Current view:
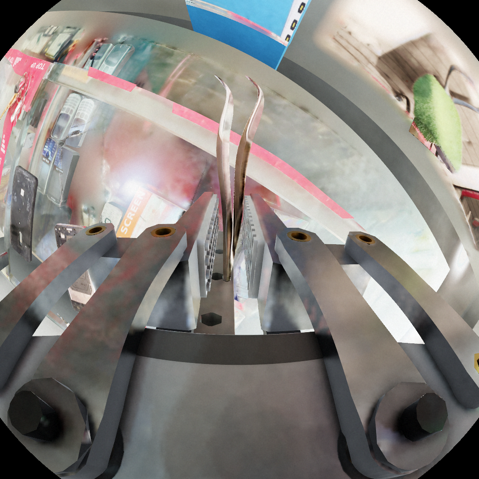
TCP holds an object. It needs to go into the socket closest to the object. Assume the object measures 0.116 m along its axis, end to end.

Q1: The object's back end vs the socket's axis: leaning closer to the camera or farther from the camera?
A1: Closer
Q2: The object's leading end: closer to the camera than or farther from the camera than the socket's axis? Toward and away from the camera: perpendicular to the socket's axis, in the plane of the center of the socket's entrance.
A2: Closer
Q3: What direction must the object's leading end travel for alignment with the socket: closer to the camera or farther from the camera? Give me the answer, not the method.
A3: Farther
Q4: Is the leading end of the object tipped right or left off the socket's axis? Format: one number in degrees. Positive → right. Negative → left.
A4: -1.0
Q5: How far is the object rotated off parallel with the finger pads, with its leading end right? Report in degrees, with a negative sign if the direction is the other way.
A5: -2.0
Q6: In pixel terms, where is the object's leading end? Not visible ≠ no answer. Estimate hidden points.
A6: (226, 279)
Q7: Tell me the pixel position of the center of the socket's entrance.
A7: (216, 276)
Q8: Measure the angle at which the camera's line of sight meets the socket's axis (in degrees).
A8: 60.6 degrees
